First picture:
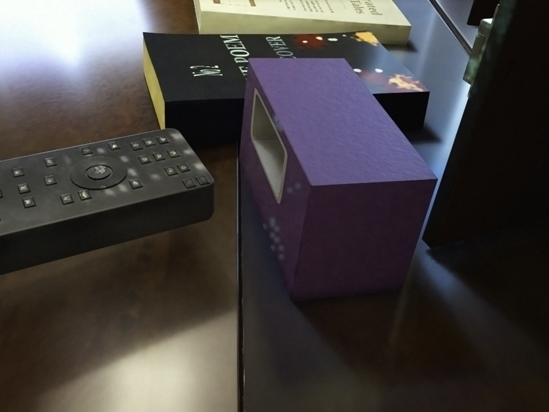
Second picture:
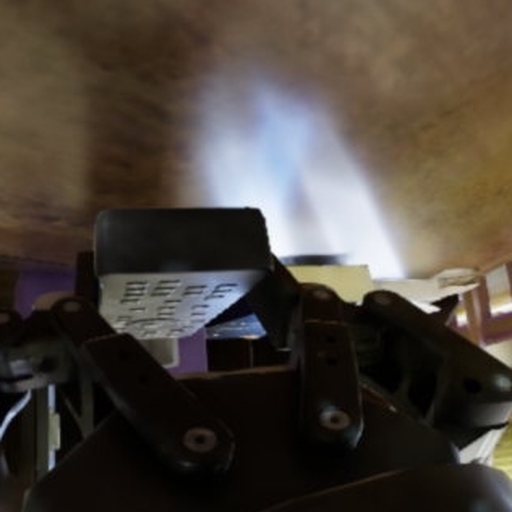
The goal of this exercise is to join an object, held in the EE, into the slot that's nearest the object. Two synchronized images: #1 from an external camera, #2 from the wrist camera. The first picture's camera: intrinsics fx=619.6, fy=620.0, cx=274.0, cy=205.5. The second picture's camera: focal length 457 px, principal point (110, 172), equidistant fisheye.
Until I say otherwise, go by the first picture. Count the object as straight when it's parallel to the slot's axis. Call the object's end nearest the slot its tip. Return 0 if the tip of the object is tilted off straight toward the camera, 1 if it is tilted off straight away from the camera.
1
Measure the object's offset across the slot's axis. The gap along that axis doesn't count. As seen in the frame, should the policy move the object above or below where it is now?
Above
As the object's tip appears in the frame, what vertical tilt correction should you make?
Tip tilted down
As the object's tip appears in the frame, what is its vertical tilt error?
Tip tilted up
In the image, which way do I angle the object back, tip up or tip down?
Tip down
